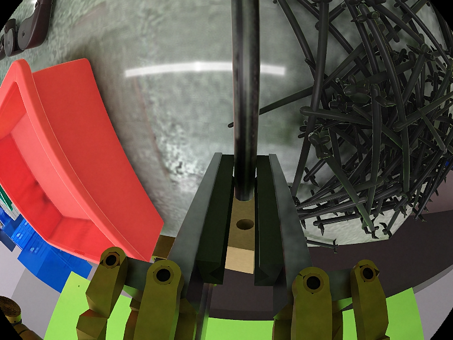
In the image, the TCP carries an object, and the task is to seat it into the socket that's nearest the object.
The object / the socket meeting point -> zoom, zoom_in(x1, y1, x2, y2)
zoom_in(180, 140, 330, 290)
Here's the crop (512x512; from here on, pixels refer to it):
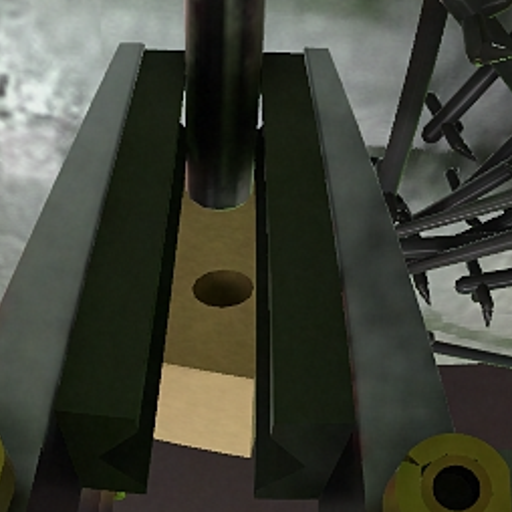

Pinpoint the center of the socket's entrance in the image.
(223, 288)

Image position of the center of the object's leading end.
(218, 196)

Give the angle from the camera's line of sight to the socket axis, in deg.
37°

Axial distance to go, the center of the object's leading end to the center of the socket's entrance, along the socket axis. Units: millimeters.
34.2 mm

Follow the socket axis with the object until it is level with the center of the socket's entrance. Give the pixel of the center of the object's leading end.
(223, 300)

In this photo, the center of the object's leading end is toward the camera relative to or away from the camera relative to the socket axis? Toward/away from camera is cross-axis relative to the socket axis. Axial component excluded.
Toward

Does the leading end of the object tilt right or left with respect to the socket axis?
Left

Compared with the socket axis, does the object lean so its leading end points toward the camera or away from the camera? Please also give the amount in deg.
0°
